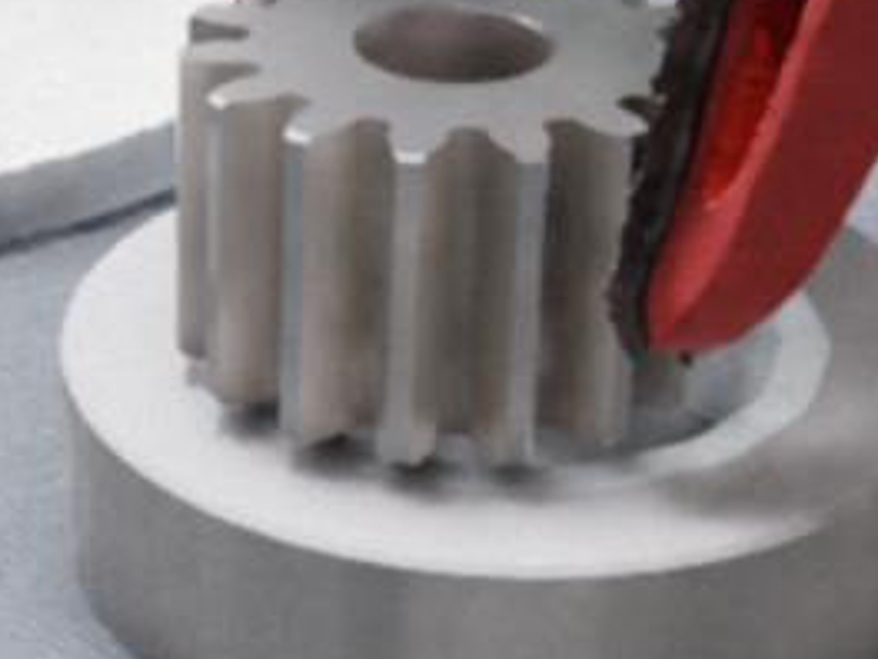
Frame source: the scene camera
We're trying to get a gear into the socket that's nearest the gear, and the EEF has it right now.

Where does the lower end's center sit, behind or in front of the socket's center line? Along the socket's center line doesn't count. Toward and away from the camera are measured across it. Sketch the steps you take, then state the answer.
Lower end at [440, 338], socket at [507, 329]
Gap along the axis ≈ 1.8 mm
Pushed straight in, it lands at [439, 357]
Its miss has a component of 30.7 px toward the viewer
Scale that way ≈ 5.9 px/mm
Offset = 30.7 / 5.9 = 5.2 mm
Answer: In front

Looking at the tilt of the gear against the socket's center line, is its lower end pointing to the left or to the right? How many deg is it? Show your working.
Lower end at [440, 338]
20 mm back along its center line: [451, 110]
If it were straight, that would be at [447, 111]
The difference has a component of 3.1 px to the right
At about 12.98 px/mm, that's 3.1 / 12.98 = 0.2 mm
Its rear end leans asin(0.2 / 20) = 1° that way, so its lower end points to the left
Answer: Left, 1°

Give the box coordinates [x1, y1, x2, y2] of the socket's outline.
[240, 211, 781, 465]

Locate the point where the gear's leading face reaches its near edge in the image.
[432, 470]

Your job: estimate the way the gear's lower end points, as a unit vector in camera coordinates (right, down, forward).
[0.01, 0.86, 0.51]
